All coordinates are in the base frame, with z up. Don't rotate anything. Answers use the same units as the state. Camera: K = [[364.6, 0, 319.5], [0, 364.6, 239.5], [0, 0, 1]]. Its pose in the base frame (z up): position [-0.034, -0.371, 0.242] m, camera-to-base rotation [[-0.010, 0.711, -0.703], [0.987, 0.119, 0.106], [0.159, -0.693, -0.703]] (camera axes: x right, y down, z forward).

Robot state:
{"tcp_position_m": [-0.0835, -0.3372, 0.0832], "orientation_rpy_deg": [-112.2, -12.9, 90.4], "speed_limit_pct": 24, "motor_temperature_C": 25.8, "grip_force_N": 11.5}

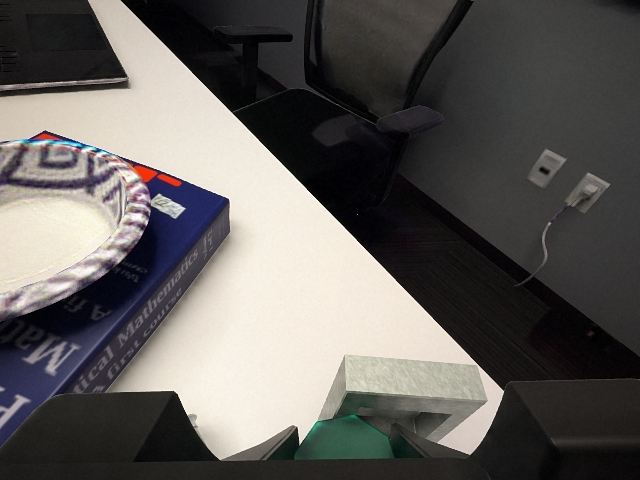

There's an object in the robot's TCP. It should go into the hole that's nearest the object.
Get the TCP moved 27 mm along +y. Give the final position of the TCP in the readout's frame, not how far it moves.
[-0.0835, -0.3102, 0.0832]
